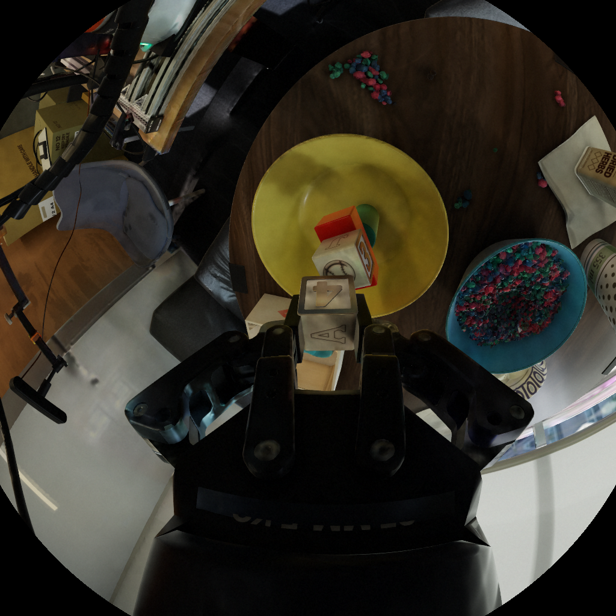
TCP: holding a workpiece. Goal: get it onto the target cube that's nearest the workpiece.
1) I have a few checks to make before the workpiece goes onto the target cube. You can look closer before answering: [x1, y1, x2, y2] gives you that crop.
[240, 240, 380, 380]
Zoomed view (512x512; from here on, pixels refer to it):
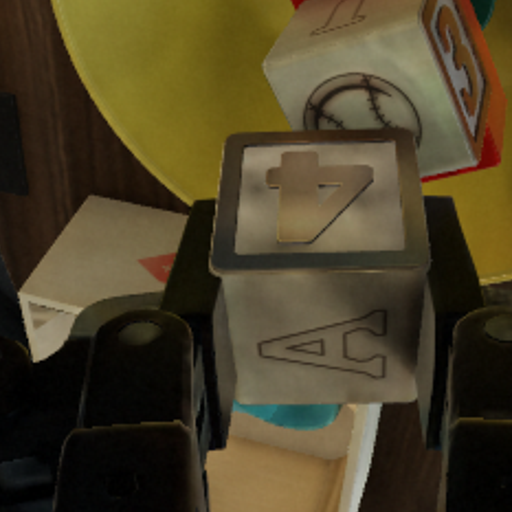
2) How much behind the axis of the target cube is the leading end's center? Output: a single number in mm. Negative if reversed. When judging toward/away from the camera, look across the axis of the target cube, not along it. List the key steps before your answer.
Leading end at (323, 201), target cube at (370, 116)
Gap along the axis ≈ 15.5 mm
Pushed straight on, it lands at (343, 152)
Its miss has a component of 43.5 px away from the viewer
Scale that way ≈ 4.73 px/mm
Offset = 43.5 / 4.73 = 9.2 mm
=> +9.2
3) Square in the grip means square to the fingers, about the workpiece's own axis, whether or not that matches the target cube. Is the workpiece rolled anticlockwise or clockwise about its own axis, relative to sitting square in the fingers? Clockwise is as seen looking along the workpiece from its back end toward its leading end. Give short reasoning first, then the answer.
Across its leading end, its midline runs from (235, 205) to (411, 199)
Square in the fingers, that would run from (234, 203) to (411, 200)
So it's rolled about 2° anticlockwise
=> anticlockwise
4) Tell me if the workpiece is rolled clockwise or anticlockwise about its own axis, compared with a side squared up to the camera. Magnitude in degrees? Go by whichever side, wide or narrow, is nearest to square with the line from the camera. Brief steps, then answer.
Across its leading end, its midline runs from (235, 205) to (411, 199)
Square to the camera, that would run from (234, 202) to (411, 201)
So it's rolled about 2° anticlockwise
=> anticlockwise, 2 deg
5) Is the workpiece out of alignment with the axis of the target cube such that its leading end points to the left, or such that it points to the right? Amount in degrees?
left, 15 deg
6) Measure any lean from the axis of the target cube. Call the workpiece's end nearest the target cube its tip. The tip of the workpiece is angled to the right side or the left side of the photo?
It is angled to the left side.
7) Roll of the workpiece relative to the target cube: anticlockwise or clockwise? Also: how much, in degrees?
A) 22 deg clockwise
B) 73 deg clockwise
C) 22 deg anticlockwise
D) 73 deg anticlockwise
A
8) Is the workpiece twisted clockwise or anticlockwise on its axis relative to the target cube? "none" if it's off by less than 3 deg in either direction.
clockwise
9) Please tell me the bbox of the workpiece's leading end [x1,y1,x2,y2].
[224, 124, 413, 269]
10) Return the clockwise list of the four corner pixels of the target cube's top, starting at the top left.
(258, 66), (421, 17), (480, 168), (325, 202)
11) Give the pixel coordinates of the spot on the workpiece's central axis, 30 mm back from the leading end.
(323, 340)
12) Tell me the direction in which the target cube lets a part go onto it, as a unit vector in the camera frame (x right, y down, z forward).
[0.31, -0.61, 0.73]
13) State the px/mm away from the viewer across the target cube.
4.9
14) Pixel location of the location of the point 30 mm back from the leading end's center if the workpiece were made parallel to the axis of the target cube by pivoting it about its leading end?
(271, 323)
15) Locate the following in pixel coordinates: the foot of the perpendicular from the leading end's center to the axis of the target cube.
(350, 164)
